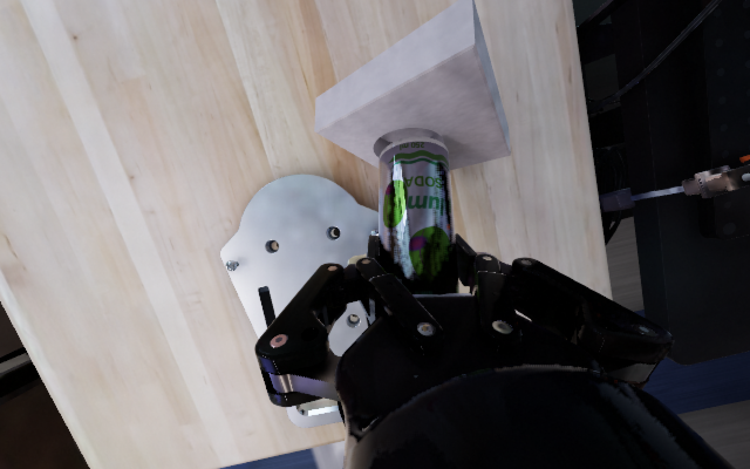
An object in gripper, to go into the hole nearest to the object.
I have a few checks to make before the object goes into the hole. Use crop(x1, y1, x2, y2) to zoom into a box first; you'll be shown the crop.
crop(290, 100, 530, 340)
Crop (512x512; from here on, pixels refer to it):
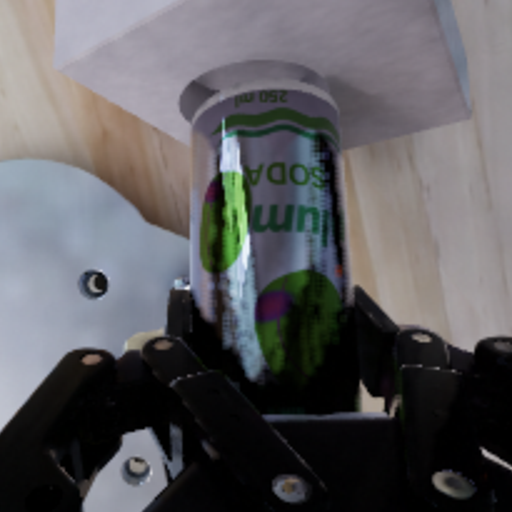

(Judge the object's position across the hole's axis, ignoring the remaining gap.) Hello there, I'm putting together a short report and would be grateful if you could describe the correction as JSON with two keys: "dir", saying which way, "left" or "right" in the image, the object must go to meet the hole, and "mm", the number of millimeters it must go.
{"dir": "left", "mm": 3.7}

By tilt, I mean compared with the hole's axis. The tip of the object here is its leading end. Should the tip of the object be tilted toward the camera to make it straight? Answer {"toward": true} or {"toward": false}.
{"toward": true}

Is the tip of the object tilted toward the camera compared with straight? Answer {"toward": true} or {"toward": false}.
{"toward": false}

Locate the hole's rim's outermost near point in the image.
(250, 60)

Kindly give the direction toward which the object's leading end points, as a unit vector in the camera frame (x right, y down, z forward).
[0.01, -0.97, 0.23]

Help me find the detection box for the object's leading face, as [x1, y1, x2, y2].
[199, 73, 328, 147]

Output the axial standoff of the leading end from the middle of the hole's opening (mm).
4.8

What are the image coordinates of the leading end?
(262, 115)

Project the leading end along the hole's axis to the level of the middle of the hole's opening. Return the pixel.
(262, 103)

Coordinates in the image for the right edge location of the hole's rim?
(328, 98)

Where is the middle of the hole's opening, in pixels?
(252, 104)

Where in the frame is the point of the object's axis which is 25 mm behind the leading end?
(265, 178)

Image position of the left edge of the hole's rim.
(179, 110)
